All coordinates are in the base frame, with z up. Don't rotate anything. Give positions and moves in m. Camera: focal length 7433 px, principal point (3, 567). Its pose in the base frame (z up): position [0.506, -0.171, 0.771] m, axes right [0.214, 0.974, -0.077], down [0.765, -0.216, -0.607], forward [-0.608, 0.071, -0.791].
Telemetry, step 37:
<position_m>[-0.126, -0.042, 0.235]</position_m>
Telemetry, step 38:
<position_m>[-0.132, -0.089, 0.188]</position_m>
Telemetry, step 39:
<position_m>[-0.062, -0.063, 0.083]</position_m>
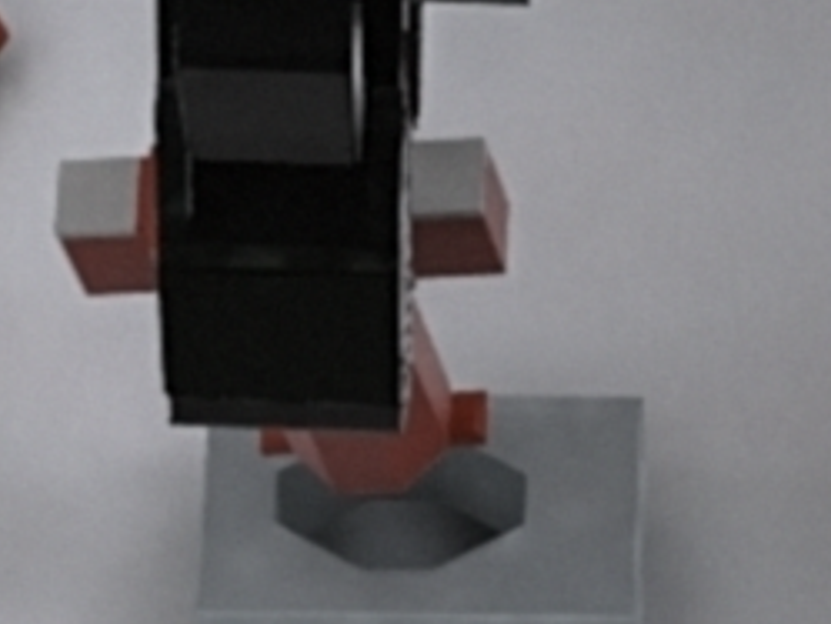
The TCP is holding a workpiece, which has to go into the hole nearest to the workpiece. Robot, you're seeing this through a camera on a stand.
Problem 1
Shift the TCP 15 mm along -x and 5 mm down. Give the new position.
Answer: [-0.077, -0.063, 0.078]
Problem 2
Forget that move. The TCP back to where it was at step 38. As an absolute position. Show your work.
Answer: Now at [-0.062, -0.063, 0.083]
Move by [-0.070, -0.026, 0.105]
x: -0.062 - 0.070 = -0.132
y: -0.063 - 0.026 = -0.089
z: 0.083 + 0.105 = 0.188
So: [-0.132, -0.089, 0.188]
